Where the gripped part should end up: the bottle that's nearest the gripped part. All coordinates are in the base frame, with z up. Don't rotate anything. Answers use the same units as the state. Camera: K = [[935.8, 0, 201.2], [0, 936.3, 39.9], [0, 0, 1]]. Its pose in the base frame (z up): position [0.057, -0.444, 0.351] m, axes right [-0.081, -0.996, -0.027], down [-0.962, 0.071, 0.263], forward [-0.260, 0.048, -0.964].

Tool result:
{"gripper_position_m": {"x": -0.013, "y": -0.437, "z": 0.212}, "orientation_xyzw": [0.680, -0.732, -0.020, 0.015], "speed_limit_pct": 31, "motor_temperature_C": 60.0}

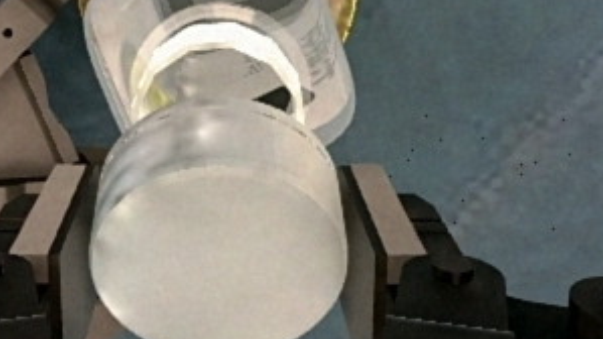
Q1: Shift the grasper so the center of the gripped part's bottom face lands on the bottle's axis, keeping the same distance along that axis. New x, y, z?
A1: {"x": -0.010, "y": -0.437, "z": 0.212}
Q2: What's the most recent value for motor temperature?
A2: 60.0 C
